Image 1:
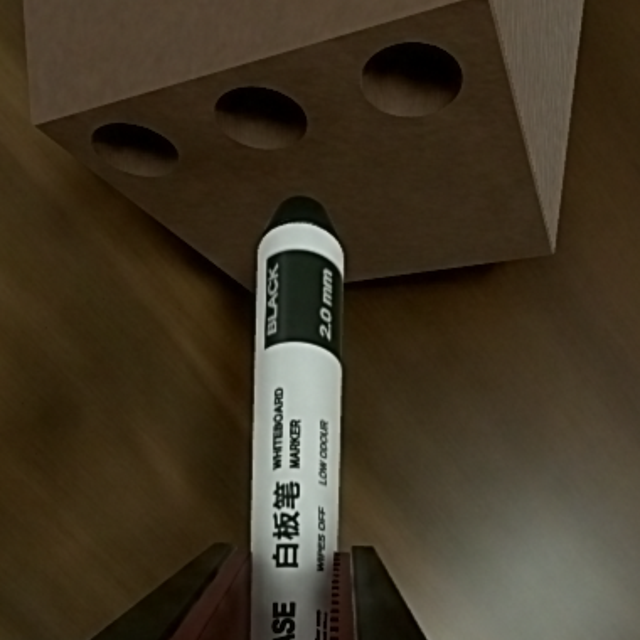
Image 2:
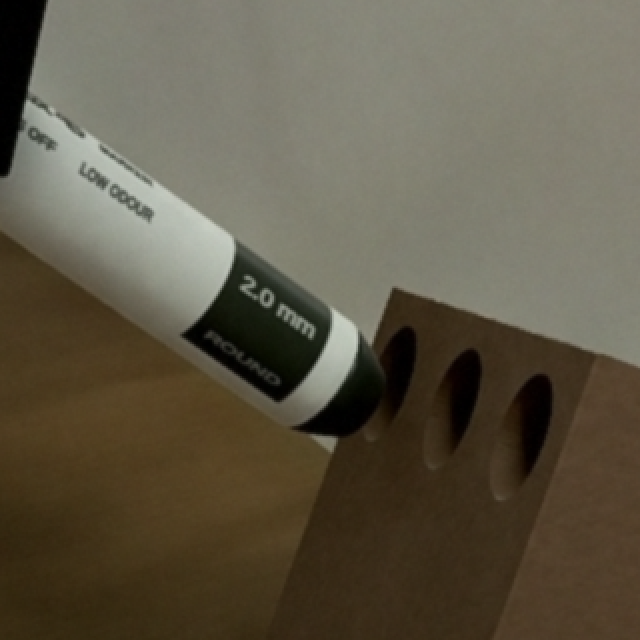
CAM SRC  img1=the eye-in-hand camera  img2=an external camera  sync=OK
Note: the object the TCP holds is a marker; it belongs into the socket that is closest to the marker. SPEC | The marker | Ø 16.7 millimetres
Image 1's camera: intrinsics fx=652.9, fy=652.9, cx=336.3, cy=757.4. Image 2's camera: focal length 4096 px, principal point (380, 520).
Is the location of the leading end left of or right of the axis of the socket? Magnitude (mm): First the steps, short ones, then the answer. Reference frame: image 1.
Leading end at (301, 216), socket at (261, 120)
Gap along the axis ≈ 14.8 mm
Pushed straight in, it lands at (304, 123)
Its miss has a component of 43.5 px right
Scale that way ≈ 5.38 px/mm
Offset = 43.5 / 5.38 = 8.1 mm
=> Right, 8.1 mm
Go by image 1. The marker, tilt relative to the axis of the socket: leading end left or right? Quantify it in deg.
0 deg
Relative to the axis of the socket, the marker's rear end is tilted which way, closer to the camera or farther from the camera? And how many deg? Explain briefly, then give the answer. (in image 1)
If it were straight, the marker would be seen about 66° from end-on
It's seen about 50° from end-on
Its rear end leans 66 - 50 = 16° closer to the camera, so its leading end points farther from the camera
=> Closer, 16 deg
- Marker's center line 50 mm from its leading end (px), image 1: (295, 473)
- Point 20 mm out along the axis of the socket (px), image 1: (259, 245)
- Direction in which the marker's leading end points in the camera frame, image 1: [0.02, -1.00, 0.00]
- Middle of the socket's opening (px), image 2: (451, 408)
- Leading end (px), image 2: (361, 405)
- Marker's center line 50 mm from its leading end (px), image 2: (73, 203)
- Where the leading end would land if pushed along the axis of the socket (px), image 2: (459, 440)
